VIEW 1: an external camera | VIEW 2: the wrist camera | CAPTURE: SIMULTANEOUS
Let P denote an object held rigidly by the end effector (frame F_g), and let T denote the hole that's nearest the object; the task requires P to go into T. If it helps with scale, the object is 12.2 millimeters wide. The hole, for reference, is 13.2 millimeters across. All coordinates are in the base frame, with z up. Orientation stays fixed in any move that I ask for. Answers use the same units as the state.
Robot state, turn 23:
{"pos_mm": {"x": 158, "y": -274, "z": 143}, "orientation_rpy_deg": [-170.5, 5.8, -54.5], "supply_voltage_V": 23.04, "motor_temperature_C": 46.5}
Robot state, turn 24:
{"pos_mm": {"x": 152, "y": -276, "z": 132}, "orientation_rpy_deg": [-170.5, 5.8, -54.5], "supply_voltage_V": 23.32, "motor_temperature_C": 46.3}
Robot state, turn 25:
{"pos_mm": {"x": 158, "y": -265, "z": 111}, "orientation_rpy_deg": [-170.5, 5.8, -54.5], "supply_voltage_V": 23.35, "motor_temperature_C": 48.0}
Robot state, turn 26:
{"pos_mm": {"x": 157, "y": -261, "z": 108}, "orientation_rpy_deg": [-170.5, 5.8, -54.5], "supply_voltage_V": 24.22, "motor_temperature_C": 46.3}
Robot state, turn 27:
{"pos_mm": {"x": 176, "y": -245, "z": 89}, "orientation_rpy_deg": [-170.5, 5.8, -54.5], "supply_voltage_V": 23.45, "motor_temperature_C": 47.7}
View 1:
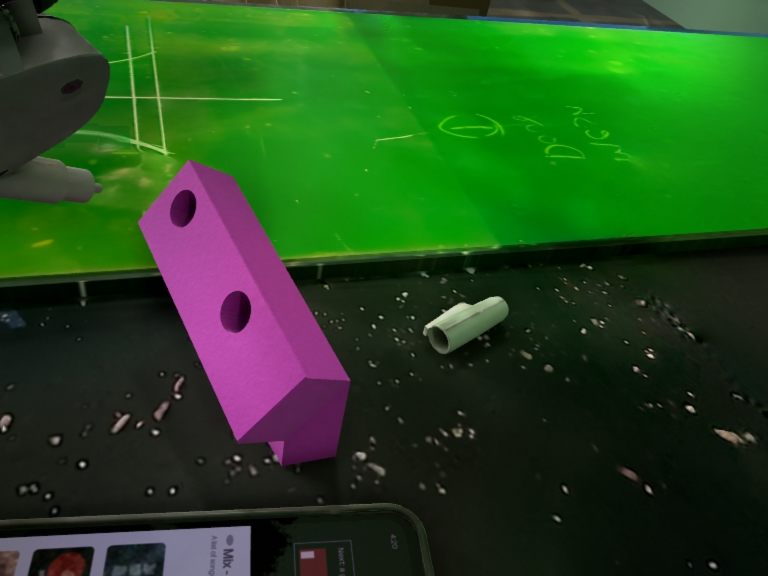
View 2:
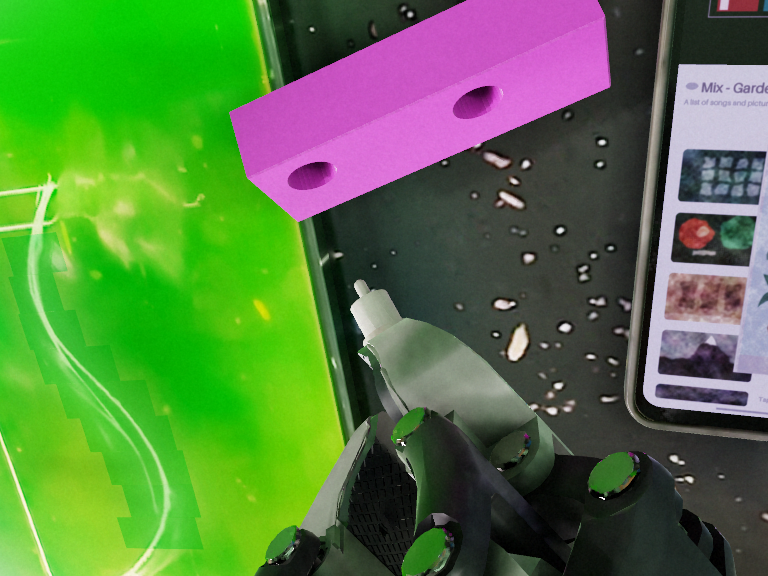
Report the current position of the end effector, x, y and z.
{"x": 176, "y": -245, "z": 89}
